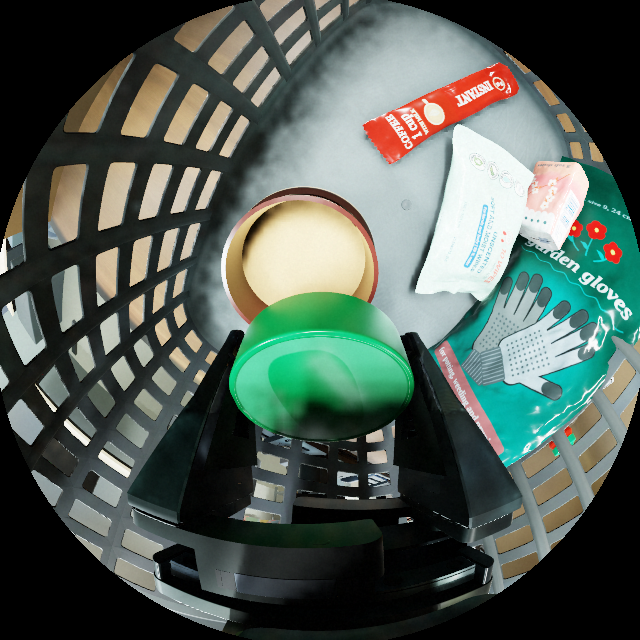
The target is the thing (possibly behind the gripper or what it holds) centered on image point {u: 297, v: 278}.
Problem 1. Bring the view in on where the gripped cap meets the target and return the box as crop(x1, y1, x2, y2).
crop(130, 120, 510, 500)
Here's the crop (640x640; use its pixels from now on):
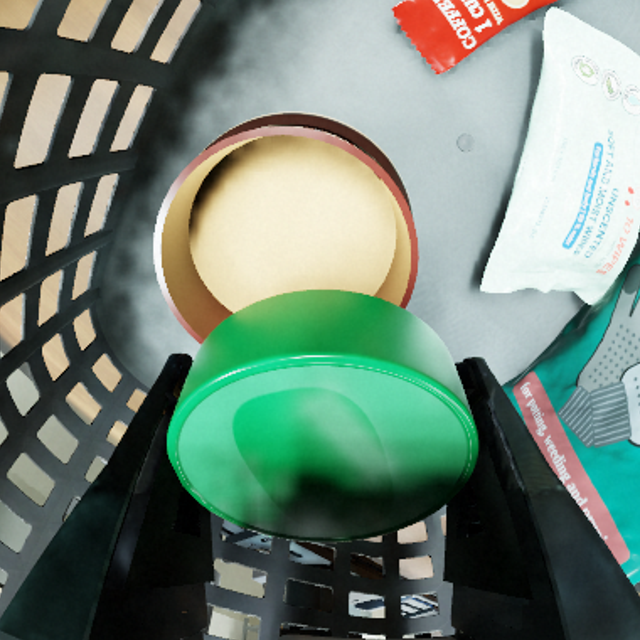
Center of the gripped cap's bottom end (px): (323, 410)
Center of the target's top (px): (281, 266)
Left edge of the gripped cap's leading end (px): (190, 396)
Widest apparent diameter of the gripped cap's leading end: 268 px
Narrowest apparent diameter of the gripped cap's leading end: 195 px
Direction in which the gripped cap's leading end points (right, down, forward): [0.02, -0.57, 0.82]
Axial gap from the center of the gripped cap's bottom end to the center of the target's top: 6.9 mm
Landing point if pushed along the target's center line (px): (323, 393)
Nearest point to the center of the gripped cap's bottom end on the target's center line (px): (277, 278)
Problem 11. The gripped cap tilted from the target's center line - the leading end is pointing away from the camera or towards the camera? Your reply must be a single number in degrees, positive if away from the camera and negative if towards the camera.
-3.0
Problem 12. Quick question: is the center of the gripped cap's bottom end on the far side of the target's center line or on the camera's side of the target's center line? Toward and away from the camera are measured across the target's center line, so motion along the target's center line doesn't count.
Far side
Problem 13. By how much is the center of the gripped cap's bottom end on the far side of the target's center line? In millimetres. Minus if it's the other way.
33.6
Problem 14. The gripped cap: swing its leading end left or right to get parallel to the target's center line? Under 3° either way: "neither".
neither
